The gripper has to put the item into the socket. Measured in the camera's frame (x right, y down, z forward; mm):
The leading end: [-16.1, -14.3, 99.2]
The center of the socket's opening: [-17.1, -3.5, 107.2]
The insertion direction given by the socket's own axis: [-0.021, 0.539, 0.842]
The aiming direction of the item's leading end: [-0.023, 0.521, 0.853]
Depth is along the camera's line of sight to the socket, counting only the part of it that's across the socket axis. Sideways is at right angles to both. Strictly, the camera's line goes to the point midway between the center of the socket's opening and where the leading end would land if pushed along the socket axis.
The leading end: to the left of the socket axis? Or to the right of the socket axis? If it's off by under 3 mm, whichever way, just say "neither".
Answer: neither
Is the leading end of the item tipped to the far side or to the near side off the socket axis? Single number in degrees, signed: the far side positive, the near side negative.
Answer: 1
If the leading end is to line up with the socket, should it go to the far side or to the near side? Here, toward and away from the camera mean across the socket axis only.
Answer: near side
